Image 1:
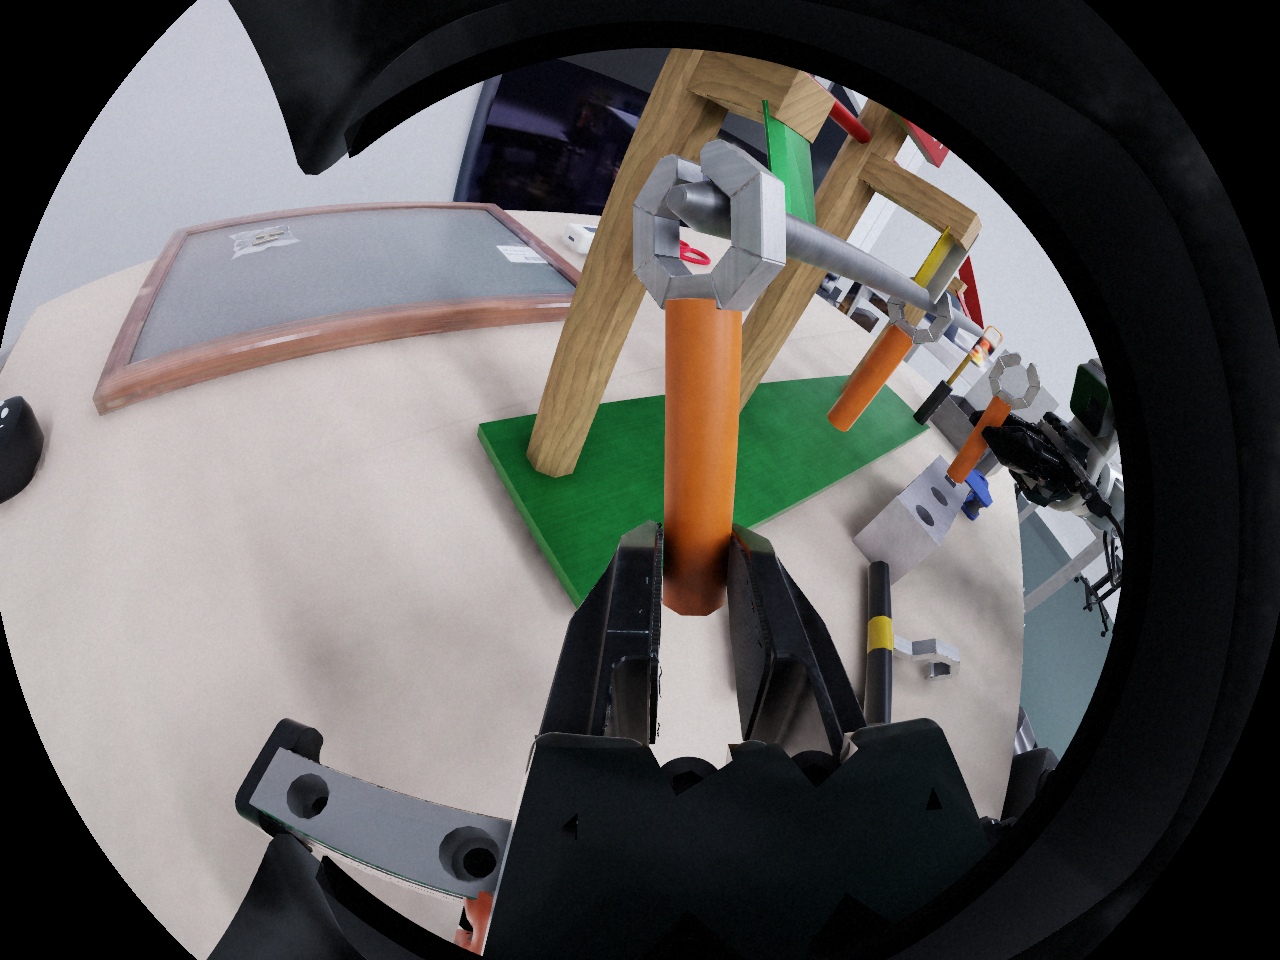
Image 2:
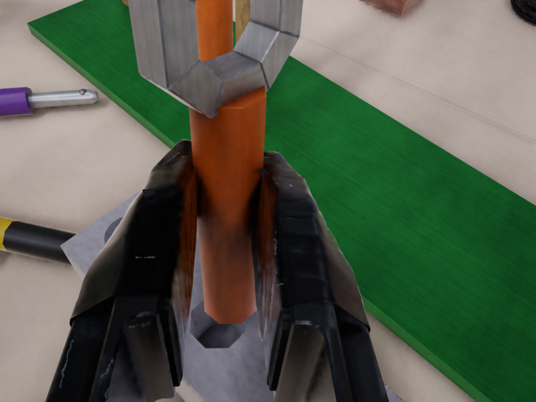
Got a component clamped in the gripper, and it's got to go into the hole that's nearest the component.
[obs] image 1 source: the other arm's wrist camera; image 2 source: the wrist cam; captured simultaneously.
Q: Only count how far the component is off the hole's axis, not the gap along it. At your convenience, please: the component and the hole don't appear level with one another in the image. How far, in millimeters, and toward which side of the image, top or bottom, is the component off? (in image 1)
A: Toward the top, 2.2 mm
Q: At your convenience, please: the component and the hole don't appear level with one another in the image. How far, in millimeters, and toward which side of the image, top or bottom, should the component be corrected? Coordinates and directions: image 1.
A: Toward the bottom, 2.2 mm
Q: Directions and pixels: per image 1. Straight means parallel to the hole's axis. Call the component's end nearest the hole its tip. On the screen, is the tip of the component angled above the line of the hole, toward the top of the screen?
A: No
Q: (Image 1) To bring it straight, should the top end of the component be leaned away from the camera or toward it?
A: Lean it 10 degrees away from the camera.
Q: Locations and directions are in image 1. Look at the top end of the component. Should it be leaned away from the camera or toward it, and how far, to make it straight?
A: Away from the camera, 10 degrees
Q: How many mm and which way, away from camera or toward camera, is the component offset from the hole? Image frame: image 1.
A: 4.1 mm away from the camera.
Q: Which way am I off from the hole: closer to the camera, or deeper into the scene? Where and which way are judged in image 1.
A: Deeper into the scene.
